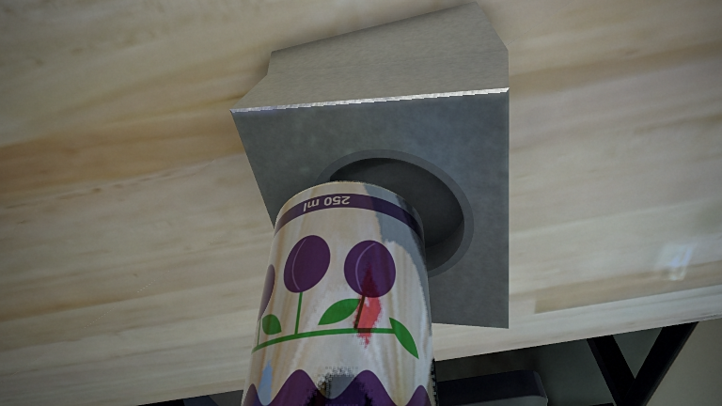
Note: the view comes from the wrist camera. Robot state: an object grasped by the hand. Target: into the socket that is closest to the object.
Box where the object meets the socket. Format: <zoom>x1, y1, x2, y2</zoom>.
<zoom>170, 16, 560, 406</zoom>
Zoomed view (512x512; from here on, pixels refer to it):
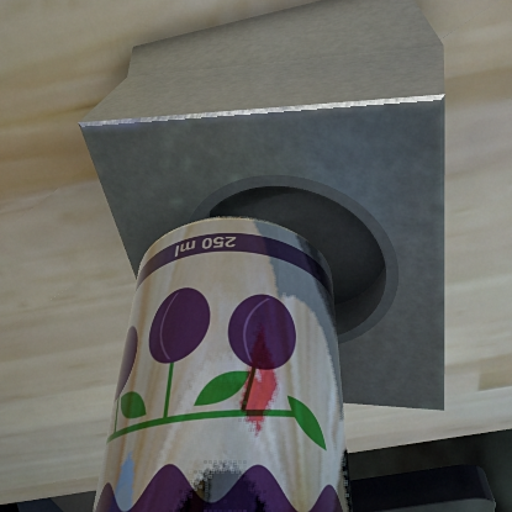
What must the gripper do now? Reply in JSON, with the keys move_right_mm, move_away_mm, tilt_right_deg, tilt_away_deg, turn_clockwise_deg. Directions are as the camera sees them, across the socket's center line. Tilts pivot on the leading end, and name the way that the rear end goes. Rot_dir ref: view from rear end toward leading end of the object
{"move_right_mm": 13.6, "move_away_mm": -0.5, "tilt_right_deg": -15, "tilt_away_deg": -7, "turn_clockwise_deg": 0}
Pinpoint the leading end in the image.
(235, 270)
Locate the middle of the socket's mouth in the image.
(286, 270)
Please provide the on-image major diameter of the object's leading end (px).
166 px
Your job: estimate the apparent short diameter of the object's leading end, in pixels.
106 px
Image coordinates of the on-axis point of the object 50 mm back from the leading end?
(227, 441)
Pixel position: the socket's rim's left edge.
(195, 236)
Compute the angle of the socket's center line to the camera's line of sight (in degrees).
40.5 degrees
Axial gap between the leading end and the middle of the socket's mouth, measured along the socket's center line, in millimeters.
7.1 mm
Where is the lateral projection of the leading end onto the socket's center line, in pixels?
(281, 286)
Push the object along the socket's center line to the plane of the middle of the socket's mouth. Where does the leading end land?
(242, 255)
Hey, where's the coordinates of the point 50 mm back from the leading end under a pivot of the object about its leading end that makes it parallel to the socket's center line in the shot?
(176, 413)
